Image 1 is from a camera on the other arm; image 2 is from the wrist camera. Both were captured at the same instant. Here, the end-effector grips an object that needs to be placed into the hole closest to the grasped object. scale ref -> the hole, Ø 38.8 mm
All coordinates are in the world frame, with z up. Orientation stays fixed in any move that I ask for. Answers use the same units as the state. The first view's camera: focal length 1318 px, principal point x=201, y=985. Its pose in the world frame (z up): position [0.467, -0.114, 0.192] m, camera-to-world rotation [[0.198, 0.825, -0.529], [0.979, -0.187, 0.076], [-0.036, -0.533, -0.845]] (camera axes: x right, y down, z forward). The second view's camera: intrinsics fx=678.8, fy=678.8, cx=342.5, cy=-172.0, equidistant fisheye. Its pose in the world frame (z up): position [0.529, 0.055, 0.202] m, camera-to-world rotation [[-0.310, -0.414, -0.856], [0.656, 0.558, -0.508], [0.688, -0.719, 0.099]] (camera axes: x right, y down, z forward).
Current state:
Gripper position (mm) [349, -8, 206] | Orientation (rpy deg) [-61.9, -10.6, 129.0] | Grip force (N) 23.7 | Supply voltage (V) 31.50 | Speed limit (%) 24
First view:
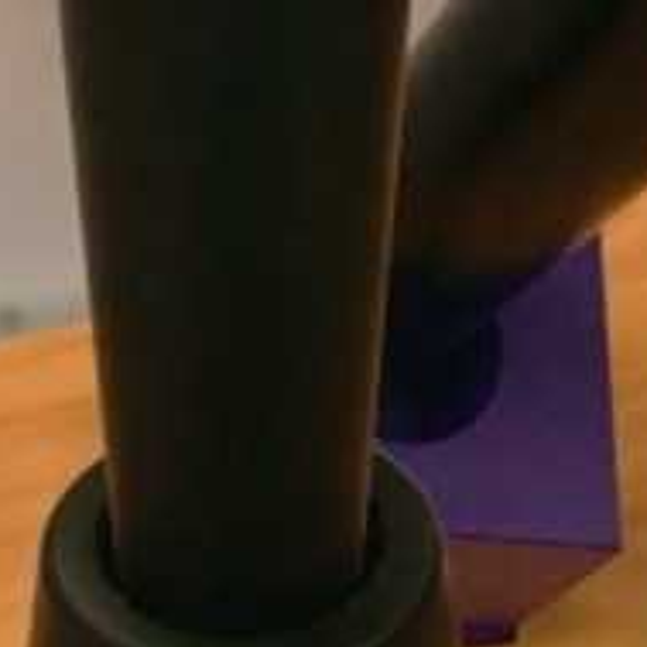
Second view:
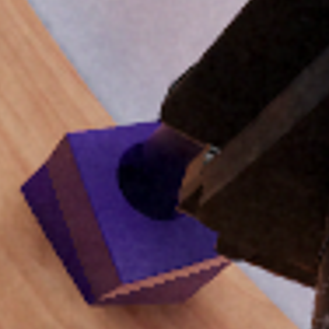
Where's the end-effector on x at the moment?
349 mm
